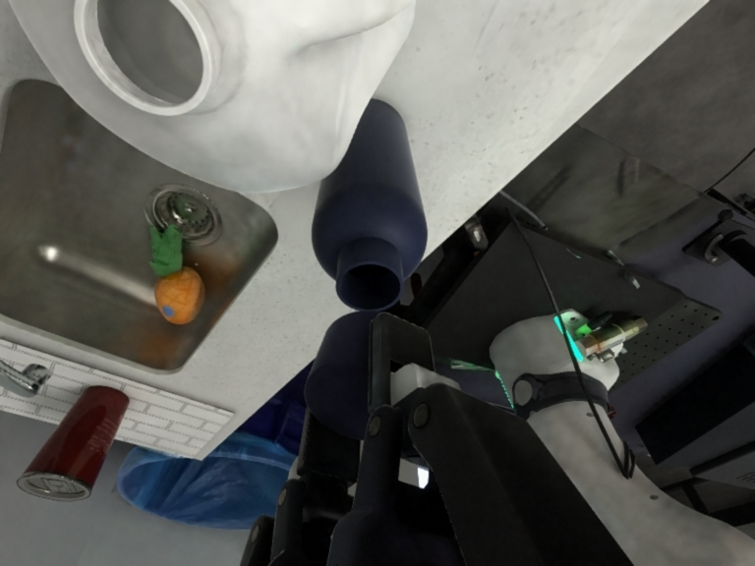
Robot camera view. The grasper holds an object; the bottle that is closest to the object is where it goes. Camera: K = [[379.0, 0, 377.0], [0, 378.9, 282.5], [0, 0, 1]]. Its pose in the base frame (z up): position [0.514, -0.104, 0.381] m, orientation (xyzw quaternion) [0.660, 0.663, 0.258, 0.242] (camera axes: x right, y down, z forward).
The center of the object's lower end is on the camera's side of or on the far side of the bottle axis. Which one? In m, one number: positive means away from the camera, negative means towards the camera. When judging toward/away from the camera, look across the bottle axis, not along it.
-0.0131

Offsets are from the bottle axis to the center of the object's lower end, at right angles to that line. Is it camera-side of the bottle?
Yes.

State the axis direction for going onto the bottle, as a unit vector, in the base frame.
[0.00, 0.00, -1.00]

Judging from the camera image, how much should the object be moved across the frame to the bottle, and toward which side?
1.9 mm toward the left

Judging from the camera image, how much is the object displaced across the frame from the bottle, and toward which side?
1.9 mm toward the right

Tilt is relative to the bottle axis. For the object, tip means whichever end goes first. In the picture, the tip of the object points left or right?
right

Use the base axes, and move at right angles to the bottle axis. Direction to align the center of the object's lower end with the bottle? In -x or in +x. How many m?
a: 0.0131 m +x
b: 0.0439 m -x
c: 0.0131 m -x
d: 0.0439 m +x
a

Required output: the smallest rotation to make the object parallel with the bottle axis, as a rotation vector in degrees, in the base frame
[-10, 7, 0]

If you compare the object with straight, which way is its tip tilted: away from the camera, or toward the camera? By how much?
Away from the camera, 7 degrees

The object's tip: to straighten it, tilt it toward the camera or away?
Toward, by 7°.

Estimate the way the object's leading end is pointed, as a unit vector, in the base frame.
[0.12, 0.18, -0.98]

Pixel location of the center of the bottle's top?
(370, 288)

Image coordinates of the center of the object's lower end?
(375, 350)

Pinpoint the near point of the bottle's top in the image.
(369, 260)

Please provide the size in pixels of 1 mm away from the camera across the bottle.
1.4

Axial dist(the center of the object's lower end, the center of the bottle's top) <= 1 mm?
No

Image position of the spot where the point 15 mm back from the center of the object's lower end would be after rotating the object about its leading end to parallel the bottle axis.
(375, 382)

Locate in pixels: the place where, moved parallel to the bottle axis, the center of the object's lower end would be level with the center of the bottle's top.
(373, 269)

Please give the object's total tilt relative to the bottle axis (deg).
12

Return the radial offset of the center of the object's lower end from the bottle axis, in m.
0.0133
